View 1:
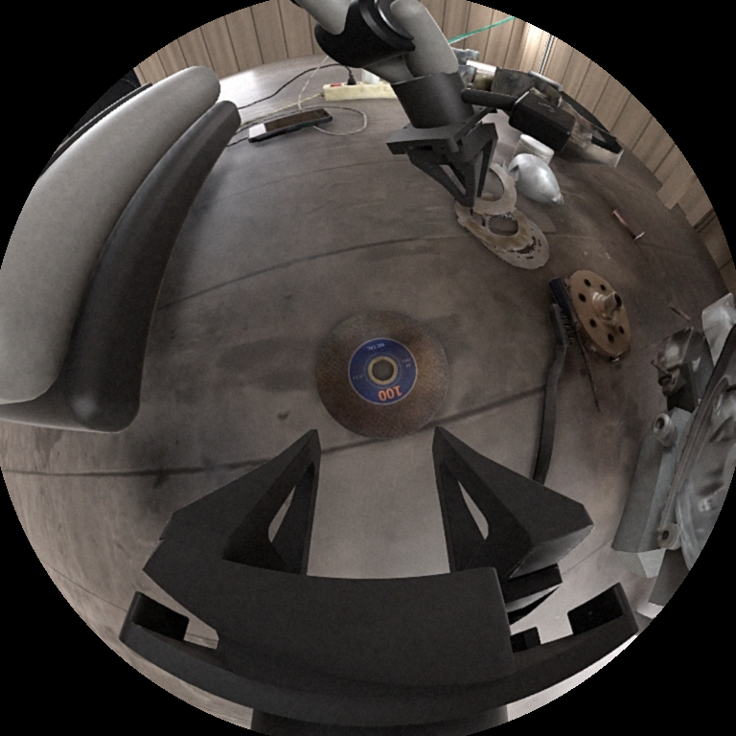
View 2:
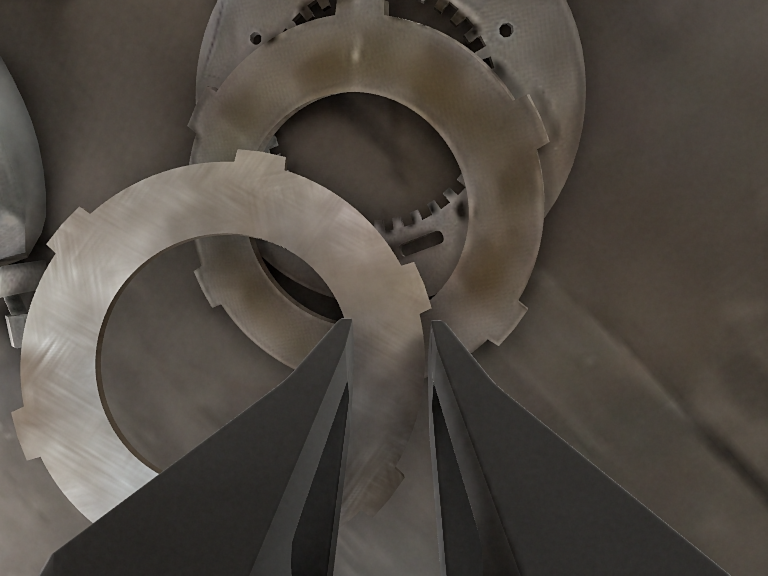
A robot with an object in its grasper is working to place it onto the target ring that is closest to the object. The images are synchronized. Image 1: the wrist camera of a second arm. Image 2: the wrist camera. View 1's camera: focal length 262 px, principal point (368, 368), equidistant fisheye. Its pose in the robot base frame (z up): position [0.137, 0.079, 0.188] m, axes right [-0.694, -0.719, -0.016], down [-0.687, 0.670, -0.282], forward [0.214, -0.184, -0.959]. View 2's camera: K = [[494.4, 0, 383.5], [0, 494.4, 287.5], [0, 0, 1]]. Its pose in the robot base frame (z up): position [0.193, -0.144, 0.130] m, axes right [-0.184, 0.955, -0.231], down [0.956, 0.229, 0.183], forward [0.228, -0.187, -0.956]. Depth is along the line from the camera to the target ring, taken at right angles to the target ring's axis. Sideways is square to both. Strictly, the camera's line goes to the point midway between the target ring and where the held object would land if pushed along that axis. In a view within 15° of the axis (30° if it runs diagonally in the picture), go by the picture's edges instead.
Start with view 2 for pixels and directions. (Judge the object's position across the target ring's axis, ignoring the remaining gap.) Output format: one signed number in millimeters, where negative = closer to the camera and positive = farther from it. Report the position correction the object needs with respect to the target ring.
-37

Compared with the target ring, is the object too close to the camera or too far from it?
Too far

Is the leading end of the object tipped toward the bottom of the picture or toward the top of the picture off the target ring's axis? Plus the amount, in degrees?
7.6° down

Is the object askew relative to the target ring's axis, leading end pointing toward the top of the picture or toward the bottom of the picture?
Down

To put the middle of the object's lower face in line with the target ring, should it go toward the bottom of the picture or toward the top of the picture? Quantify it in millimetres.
21 mm up

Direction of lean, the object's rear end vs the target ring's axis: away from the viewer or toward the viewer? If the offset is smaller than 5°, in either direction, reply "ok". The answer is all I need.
Toward
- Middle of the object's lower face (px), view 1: (480, 181)
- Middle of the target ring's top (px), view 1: (495, 217)
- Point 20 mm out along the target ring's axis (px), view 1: (501, 204)
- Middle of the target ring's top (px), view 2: (349, 214)
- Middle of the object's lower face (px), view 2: (226, 358)
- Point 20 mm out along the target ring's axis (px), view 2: (322, 217)
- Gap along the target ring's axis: 22 mm
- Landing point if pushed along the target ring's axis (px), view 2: (267, 334)
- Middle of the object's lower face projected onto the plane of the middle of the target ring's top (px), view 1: (475, 194)

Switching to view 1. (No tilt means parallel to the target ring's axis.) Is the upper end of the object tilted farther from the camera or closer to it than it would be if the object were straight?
closer

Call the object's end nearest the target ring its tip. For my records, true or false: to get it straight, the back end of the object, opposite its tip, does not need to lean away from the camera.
False

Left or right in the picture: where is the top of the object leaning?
Right

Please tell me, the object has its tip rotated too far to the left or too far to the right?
Too far to the left.
